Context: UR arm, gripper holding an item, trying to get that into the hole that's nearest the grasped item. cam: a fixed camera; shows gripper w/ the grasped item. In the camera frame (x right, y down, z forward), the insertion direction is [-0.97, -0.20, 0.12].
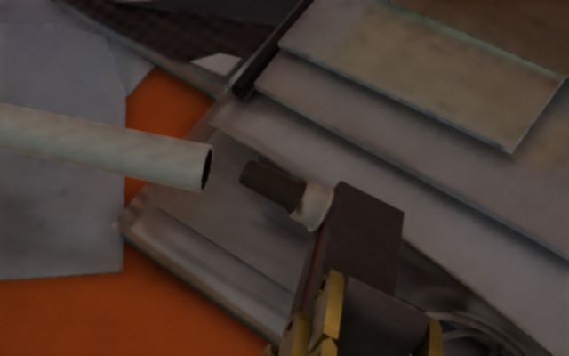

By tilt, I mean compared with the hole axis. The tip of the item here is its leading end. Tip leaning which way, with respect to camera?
Toward the camera.
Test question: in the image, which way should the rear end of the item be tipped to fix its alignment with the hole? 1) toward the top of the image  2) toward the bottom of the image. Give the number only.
1
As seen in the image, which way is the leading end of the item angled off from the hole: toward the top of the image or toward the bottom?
top
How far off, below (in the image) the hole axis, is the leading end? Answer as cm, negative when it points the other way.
-0.19
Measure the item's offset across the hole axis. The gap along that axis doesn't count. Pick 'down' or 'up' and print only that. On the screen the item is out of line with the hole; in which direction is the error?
up
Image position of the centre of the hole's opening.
[207, 169]
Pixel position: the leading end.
[244, 170]
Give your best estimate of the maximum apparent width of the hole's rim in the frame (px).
42 px
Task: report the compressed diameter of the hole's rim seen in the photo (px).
8 px
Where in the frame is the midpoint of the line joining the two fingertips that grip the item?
[360, 216]
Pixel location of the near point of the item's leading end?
[246, 172]
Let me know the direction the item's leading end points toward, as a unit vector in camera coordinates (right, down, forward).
[-0.87, -0.45, -0.20]
